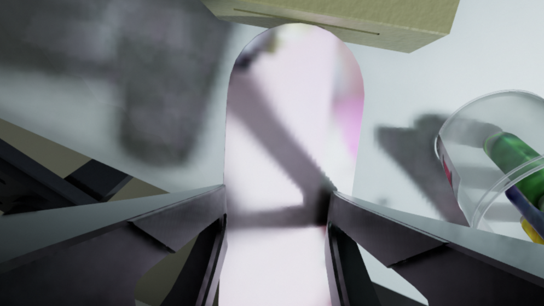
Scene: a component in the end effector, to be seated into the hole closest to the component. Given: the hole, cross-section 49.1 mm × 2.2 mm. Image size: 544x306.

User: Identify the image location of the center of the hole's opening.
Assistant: [304, 21]
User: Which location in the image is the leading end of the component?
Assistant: [304, 23]
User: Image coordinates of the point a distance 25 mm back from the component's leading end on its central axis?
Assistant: [297, 100]
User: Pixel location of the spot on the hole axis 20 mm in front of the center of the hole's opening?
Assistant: [291, 83]
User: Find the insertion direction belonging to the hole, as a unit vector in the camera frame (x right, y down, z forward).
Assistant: [0.19, -0.96, -0.20]
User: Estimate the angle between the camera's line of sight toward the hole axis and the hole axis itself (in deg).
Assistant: 74
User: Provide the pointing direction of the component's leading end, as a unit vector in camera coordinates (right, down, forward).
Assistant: [0.07, -0.98, -0.18]
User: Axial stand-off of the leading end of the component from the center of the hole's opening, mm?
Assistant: 0.6 mm
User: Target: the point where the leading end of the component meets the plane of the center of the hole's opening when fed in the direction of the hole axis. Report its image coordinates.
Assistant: [304, 21]
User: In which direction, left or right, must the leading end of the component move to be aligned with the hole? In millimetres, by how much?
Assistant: 0.1 mm left
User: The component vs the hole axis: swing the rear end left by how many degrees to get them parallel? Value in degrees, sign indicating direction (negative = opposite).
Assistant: 7
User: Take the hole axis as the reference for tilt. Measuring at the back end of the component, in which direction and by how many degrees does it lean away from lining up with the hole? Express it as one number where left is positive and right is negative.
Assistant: -7°
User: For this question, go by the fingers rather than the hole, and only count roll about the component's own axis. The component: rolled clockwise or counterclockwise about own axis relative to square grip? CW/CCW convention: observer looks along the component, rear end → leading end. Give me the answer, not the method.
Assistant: Clockwise
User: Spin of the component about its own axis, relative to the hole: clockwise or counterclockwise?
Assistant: Clockwise
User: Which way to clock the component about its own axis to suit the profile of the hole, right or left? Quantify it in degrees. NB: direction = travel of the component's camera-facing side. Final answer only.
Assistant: 12° left
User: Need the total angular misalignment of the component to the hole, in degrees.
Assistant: 7
